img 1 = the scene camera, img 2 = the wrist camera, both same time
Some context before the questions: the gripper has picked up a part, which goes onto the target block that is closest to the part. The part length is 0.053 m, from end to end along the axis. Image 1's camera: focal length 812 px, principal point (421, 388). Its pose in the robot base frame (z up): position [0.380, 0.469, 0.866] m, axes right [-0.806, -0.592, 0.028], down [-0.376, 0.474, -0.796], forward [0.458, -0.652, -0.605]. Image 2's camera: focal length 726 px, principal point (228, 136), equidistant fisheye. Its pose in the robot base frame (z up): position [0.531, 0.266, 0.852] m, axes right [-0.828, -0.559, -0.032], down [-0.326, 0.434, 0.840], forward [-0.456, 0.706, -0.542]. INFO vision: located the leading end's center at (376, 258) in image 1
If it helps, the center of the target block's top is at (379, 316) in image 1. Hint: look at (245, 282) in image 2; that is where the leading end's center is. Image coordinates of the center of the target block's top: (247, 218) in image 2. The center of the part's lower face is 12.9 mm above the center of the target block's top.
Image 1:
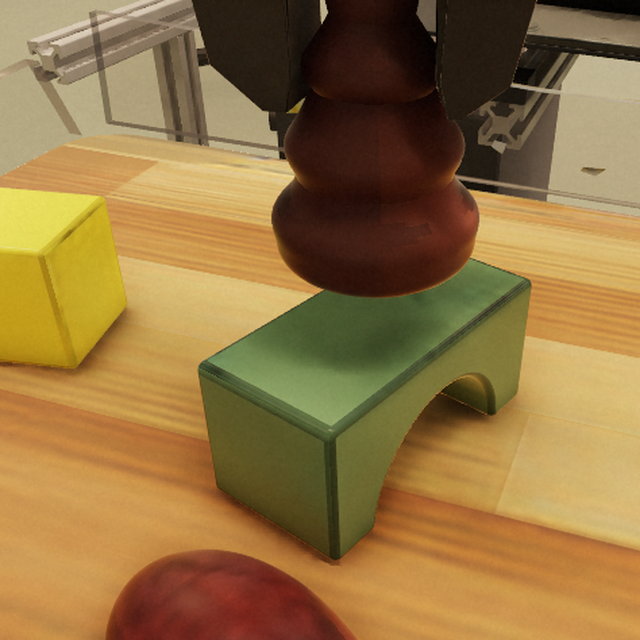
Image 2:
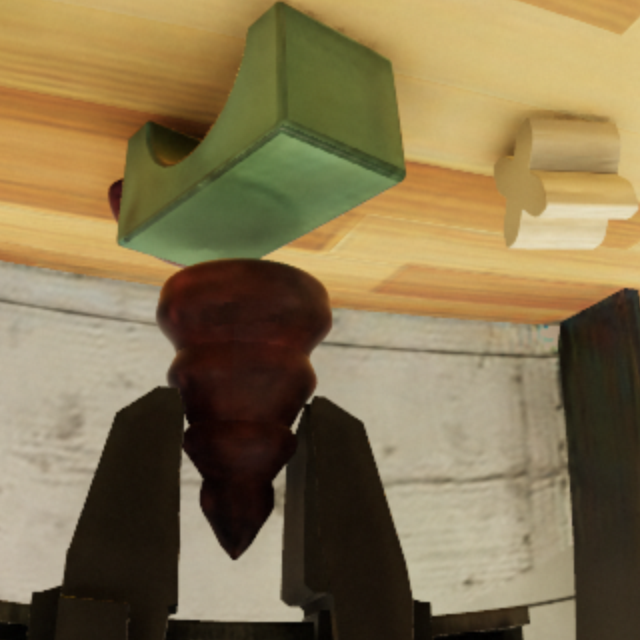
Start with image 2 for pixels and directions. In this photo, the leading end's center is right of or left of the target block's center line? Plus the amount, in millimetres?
Left, 0.2 mm
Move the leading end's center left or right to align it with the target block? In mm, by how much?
Right, 0.2 mm
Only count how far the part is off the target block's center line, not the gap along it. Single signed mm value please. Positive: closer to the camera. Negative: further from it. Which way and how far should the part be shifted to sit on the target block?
2.2
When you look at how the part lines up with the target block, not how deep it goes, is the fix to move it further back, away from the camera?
No
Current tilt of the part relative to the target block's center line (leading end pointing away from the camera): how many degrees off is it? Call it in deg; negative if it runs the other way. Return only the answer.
-0.5
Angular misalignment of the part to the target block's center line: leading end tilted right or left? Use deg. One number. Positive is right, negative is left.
0.6
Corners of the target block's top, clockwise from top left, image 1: (192, 362), (413, 233), (536, 277), (330, 436)
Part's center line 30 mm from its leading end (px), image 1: (373, 74)
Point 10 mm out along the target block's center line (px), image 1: (379, 267)
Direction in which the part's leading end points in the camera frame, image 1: [-0.02, 0.79, 0.61]
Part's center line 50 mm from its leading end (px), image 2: (235, 545)
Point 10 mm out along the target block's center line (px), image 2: (246, 264)
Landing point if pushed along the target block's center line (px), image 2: (246, 223)
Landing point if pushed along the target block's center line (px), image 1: (377, 323)
